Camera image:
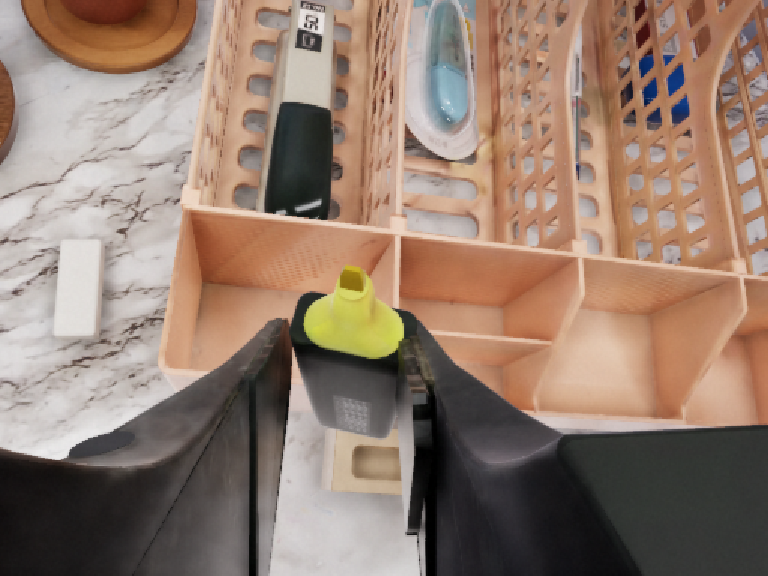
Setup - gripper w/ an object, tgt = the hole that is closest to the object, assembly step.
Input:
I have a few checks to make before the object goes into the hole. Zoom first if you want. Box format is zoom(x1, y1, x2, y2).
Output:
zoom(180, 176, 580, 576)
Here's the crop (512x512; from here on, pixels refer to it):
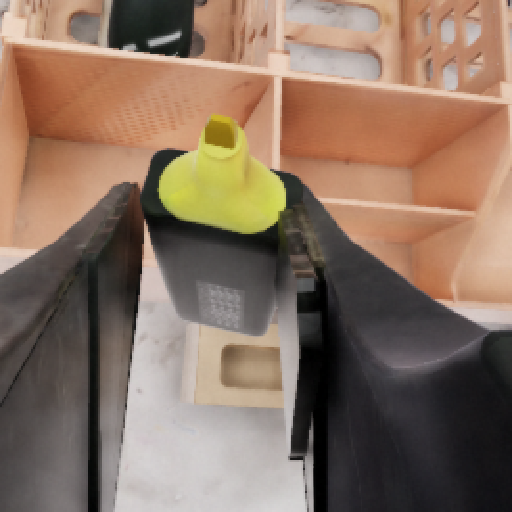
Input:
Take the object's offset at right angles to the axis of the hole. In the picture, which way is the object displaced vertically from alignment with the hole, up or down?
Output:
Up
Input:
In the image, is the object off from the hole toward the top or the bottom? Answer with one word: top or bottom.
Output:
top
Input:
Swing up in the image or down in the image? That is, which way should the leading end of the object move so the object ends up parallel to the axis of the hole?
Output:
up
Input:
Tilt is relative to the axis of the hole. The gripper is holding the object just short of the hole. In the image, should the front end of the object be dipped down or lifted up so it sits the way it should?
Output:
up
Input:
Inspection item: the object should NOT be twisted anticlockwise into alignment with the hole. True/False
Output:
False
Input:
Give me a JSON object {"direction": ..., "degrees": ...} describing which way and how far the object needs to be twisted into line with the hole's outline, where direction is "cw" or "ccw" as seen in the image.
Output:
{"direction": "ccw", "degrees": 10}
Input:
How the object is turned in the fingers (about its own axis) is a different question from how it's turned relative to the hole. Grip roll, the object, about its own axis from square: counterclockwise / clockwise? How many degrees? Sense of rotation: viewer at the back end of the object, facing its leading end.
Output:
13 degrees clockwise
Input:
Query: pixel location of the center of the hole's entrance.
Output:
(259, 367)
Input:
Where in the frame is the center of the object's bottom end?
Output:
(224, 308)
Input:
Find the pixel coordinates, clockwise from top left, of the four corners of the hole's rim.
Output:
(221, 343), (298, 349), (296, 392), (218, 387)
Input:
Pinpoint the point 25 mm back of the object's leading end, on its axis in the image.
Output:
(224, 278)
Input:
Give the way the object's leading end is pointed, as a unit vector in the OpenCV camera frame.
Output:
[-0.04, 0.47, 0.88]
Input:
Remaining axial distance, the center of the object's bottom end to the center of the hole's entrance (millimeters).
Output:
Unclear from nearly end-on: about 50 to 78 mm. A side view would settle it.
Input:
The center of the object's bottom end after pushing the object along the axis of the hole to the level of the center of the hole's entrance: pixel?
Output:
(189, 327)
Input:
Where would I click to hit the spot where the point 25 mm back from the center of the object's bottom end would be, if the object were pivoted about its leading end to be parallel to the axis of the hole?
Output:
(244, 297)
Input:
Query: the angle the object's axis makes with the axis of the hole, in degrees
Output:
15
